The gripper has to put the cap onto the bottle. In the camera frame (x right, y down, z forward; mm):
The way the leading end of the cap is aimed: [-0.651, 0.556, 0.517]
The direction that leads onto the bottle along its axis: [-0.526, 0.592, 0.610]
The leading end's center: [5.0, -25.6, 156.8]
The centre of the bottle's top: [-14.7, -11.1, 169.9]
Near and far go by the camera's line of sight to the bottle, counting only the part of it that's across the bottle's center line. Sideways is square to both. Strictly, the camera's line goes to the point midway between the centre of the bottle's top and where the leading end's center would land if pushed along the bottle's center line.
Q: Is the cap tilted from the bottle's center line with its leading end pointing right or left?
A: left
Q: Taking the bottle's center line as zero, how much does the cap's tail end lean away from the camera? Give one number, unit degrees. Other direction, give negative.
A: 5
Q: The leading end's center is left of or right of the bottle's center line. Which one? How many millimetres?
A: 5.5 mm right
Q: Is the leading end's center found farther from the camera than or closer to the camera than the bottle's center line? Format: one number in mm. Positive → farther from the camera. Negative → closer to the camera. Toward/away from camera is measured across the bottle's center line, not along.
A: 3.7
